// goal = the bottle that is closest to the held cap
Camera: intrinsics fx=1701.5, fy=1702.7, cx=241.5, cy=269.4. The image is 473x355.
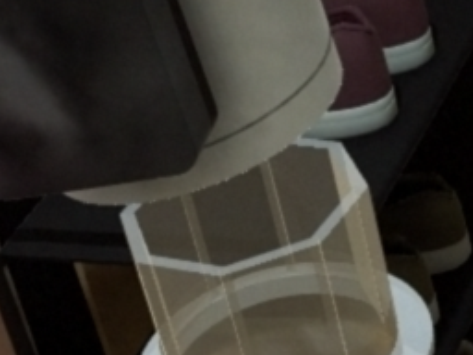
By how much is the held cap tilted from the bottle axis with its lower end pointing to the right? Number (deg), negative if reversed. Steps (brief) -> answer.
Lower end at (194, 117)
10 mm back along its center line: (160, 29)
If it were straight, that would be at (169, 28)
The difference has a component of 9.4 px to the left
At about 10.41 px/mm, that's 9.4 / 10.41 = 0.9 mm
Its upper end leans asin(0.9 / 10) = 5° that way, so its lower end points to the right
Final answer: 5
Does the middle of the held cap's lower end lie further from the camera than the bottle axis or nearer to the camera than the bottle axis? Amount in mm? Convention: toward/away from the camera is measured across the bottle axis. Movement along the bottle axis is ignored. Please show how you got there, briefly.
Lower end at (194, 117), bottle at (241, 199)
Gap along the axis ≈ 9.0 mm
Pushed straight on, it lands at (215, 192)
Its miss has a component of 13.7 px further from the camera
Scale that way ≈ 5.04 px/mm
Offset = 13.7 / 5.04 = 2.7 mm
Final answer: Further, 2.7 mm
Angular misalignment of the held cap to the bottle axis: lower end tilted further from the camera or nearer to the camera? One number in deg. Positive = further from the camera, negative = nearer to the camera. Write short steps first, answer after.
If it were straight, the held cap would be seen about 62° from end-on
It's seen about 65° from end-on
Its upper end leans 65 - 62 = 3° further from the camera, so its lower end points nearer to the camera
Final answer: -3
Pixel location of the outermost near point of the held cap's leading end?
(212, 189)
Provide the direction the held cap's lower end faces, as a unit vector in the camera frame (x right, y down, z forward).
[0.32, 0.80, 0.51]
